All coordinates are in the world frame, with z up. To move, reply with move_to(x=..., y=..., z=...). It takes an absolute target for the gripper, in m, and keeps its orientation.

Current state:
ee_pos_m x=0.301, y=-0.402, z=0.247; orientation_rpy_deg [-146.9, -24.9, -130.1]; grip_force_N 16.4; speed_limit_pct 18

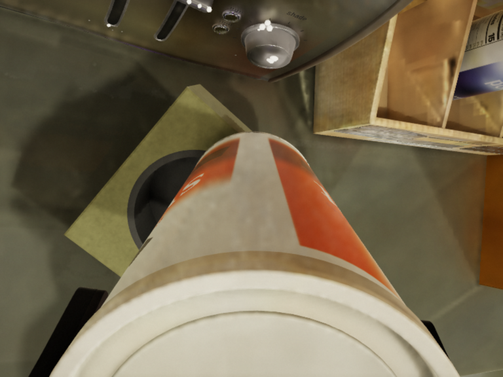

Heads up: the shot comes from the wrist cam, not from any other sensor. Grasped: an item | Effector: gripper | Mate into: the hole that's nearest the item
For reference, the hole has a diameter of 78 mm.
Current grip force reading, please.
16.4 N
